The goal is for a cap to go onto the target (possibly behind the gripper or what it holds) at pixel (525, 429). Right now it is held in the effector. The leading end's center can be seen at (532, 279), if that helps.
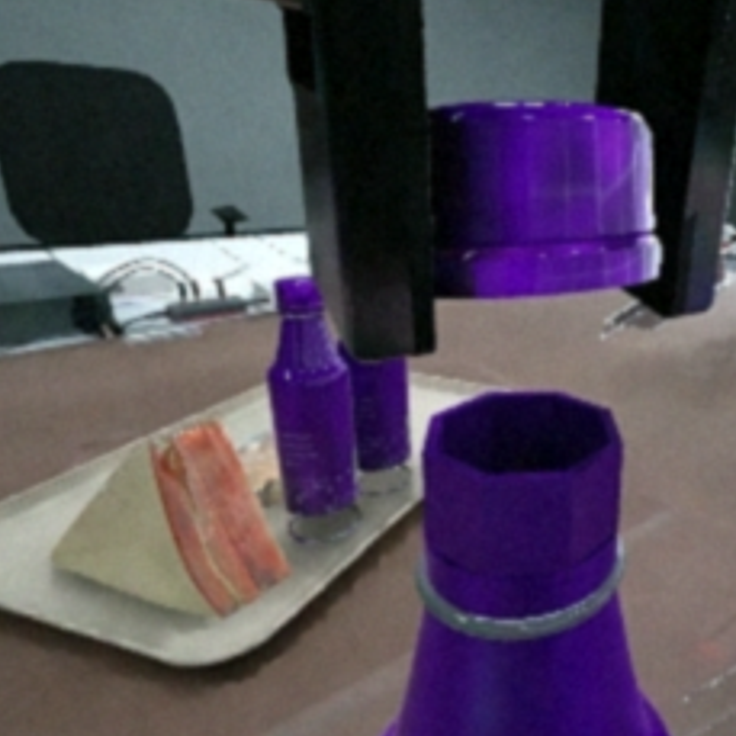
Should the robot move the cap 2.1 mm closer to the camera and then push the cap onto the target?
Not yet. Swing the cap's back end 5.1° right and 7.4° closer to the camera, pivoting on its leading end. Then make that move, and slide it straight on.
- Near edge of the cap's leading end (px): (531, 296)
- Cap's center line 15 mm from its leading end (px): (521, 142)
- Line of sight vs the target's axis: 62.6°
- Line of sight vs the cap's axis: 83.7°

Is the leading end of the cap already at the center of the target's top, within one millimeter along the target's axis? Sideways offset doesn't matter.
No
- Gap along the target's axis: 18.1 mm
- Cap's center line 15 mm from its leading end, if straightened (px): (533, 142)
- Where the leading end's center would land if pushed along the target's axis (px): (531, 421)
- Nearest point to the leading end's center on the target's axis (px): (526, 283)
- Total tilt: 9.0°
